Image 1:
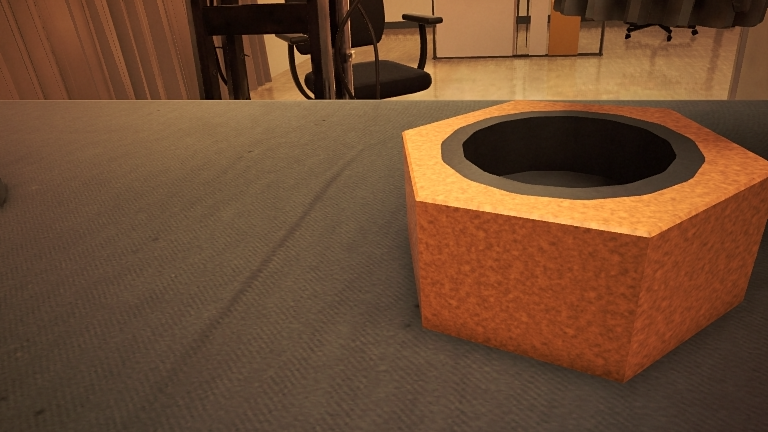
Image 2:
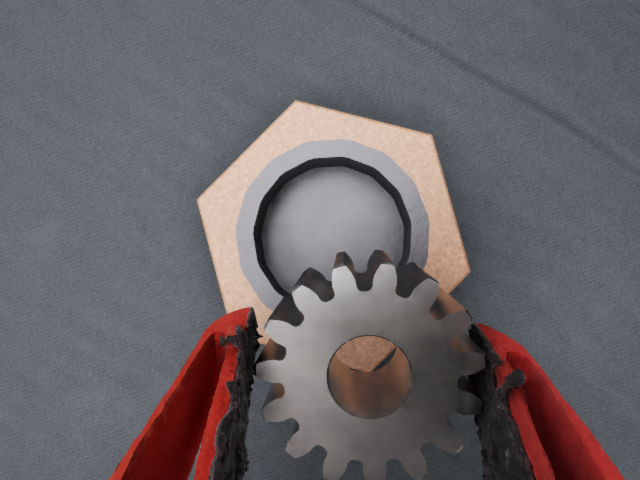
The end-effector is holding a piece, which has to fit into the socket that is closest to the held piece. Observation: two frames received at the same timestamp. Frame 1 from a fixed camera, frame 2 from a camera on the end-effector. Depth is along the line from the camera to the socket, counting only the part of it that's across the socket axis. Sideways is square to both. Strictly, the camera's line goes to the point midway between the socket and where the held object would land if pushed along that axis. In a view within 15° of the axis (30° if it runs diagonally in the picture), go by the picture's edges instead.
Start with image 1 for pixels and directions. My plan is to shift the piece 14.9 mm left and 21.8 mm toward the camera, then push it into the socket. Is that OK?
Not yet. Swing the piece's tail end 5° left and 2° toward the camera, pivoting on its bottom. Then make that move, and push it straight in.

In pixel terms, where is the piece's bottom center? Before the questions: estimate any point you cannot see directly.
(650,15)

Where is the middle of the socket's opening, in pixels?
(562,145)

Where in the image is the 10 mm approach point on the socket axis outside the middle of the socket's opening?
(566,101)

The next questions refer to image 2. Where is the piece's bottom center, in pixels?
(364,339)

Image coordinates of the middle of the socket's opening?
(332,235)

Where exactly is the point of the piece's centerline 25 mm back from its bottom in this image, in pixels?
(369,376)

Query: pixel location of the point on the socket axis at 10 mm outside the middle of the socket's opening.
(332,233)

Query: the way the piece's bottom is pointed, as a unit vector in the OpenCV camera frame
[0.06, -0.06, 1.00]

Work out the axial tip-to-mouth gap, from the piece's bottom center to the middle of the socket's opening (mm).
24.0 mm

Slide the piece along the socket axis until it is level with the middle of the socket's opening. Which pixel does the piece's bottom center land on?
(359,325)

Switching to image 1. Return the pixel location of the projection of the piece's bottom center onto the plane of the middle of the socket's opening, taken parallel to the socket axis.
(635,119)

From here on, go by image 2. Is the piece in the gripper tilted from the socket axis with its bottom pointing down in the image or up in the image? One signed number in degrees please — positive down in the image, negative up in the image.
-5
